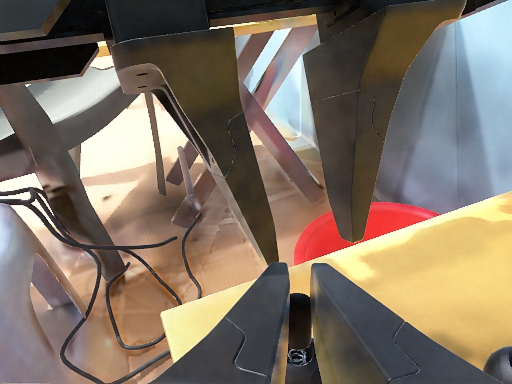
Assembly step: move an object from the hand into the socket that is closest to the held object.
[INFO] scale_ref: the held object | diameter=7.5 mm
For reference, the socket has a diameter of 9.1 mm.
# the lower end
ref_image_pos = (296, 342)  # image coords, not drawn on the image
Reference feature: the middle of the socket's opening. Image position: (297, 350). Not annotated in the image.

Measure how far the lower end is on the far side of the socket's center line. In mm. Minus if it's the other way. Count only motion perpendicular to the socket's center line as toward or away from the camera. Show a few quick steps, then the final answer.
Lower end at (296, 342), socket at (297, 350)
Gap along the axis ≈ 3.0 mm
Pushed straight in, it lands at (296, 349)
Its miss has a component of 0.7 px to the far side
Scale that way ≈ 3.16 px/mm
Offset = 0.7 / 3.16 = 0.2 mm
Answer: 0.2

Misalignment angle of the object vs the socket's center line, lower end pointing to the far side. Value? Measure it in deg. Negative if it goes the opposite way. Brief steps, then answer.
Lower end at (296, 342)
10 mm back along its center line: (297, 308)
If it were straight, that would be at (295, 317)
The difference has a component of 10.5 px to the far side
At about 3.02 px/mm, that's 10.5 / 3.02 = 3.5 mm
Its tail end leans asin(3.5 / 10) = 20° that way, so its lower end points to the near side
Answer: -20

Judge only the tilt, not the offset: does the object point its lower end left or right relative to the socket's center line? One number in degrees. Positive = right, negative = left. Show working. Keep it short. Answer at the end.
Lower end at (296, 342)
10 mm back along its center line: (297, 308)
If it were straight, that would be at (295, 317)
The difference has a component of 2.4 px right
At about 3.87 px/mm, that's 2.4 / 3.87 = 0.6 mm
Its tail end leans asin(0.6 / 10) = 3° that way, so its lower end points left
Answer: -3

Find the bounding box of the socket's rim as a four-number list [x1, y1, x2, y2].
[280, 336, 313, 365]

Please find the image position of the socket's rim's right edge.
(314, 350)

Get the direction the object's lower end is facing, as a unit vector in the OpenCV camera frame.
[-0.01, 0.98, 0.21]

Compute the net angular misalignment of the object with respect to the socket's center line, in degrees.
21°
